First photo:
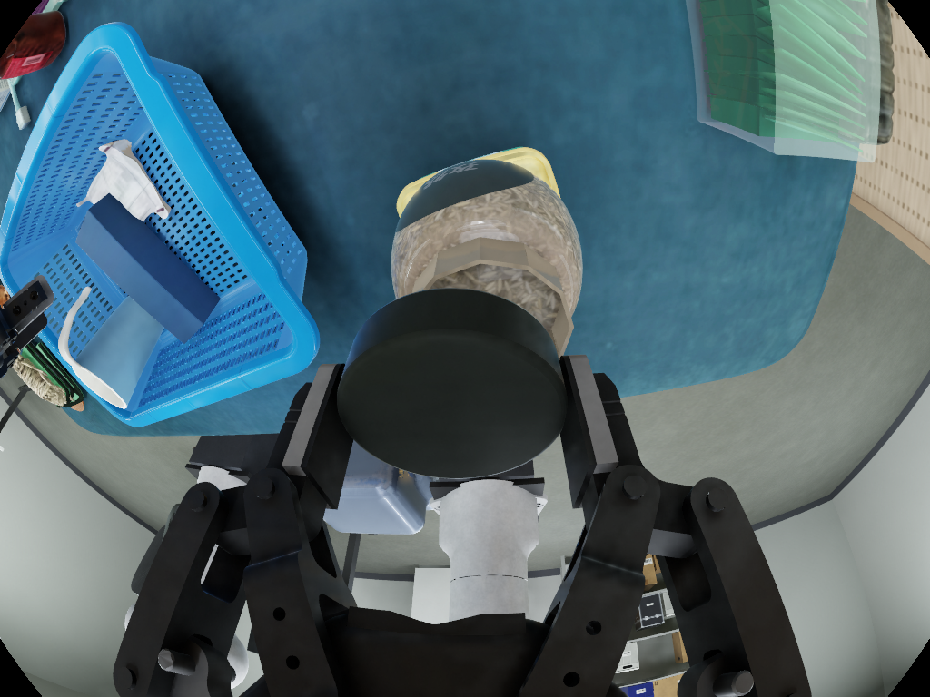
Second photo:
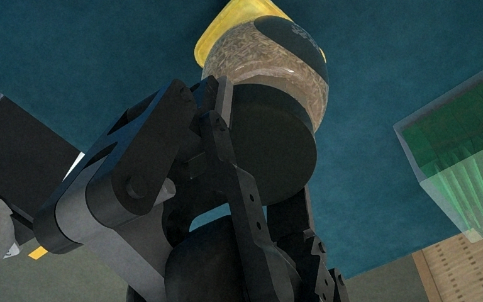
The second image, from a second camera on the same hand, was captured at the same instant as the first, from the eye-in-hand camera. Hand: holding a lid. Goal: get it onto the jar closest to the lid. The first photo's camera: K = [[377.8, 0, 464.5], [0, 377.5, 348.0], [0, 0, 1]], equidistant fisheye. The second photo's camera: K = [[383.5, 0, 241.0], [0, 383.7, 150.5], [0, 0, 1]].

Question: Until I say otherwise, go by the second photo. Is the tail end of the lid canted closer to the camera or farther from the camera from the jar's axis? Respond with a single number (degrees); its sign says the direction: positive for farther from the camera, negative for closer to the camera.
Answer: 1
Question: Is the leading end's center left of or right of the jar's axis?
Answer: left
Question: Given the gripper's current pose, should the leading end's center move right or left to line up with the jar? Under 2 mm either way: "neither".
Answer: right
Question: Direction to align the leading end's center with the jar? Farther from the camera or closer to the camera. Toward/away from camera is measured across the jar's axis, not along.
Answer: farther
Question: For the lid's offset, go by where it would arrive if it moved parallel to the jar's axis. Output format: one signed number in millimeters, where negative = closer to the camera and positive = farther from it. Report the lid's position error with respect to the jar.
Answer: -9.0
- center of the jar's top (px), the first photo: (490, 334)
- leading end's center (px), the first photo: (453, 373)
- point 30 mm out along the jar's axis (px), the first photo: (492, 403)
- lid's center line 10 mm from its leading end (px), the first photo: (452, 398)
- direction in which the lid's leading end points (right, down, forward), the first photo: [0.01, -0.67, 0.75]
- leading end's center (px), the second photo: (250, 137)
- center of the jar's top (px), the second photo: (264, 133)
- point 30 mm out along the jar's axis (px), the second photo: (264, 167)
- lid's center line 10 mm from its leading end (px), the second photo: (250, 149)
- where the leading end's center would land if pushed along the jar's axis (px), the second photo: (251, 119)
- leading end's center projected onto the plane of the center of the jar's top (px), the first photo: (456, 337)
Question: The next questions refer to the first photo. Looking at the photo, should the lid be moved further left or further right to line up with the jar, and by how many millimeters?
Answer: Further right, 11.4 mm
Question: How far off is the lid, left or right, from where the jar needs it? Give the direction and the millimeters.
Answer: 11.4 mm left
